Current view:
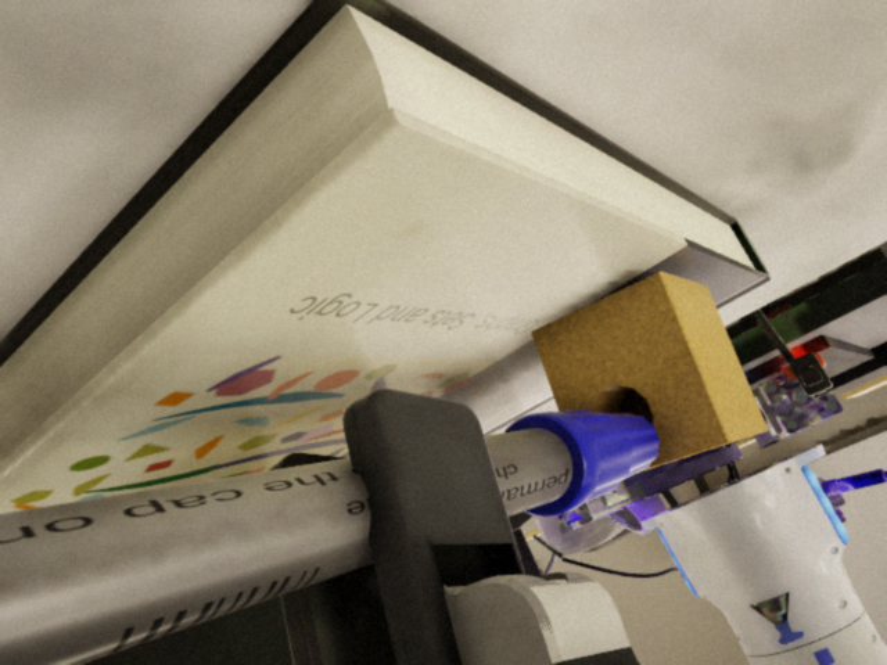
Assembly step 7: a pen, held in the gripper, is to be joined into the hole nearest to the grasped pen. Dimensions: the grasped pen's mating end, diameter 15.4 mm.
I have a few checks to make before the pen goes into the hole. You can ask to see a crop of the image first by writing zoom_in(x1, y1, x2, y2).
zoom_in(510, 340, 700, 530)
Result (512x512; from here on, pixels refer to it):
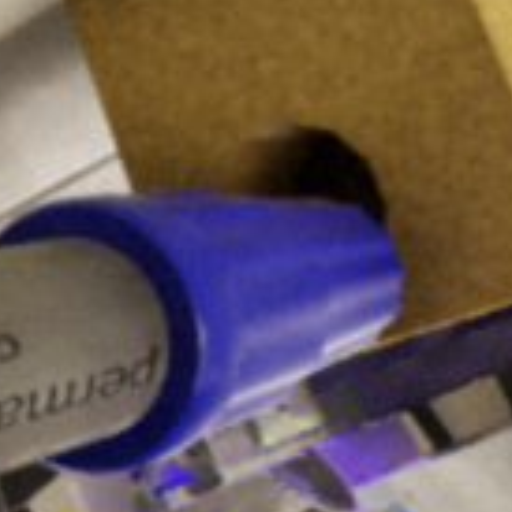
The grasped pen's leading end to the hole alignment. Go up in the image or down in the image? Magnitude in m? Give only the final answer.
0.0058 m up
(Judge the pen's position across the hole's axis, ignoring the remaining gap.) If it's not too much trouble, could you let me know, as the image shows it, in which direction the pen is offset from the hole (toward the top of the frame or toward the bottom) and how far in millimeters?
Toward the bottom of the frame, 5.8 mm
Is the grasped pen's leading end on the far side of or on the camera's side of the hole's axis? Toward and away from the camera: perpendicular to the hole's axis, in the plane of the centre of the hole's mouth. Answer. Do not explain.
Camera's side
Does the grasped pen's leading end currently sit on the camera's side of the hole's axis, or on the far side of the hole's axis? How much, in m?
0.0029 m to the camera's side
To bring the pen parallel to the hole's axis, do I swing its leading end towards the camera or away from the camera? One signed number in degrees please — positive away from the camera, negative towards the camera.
0
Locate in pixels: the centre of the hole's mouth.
(296, 214)
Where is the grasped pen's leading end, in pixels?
(336, 273)
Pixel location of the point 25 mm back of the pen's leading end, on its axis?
(223, 301)
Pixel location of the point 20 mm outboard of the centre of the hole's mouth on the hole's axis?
(206, 228)
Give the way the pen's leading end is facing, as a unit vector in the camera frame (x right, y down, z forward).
[0.57, 0.03, 0.82]
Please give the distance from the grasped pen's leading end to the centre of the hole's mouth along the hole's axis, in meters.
0.0010
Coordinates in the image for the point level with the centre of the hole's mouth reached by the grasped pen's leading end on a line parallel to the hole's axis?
(339, 272)
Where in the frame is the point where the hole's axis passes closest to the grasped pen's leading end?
(292, 215)
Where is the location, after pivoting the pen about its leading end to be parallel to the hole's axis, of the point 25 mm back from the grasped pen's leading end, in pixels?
(223, 297)
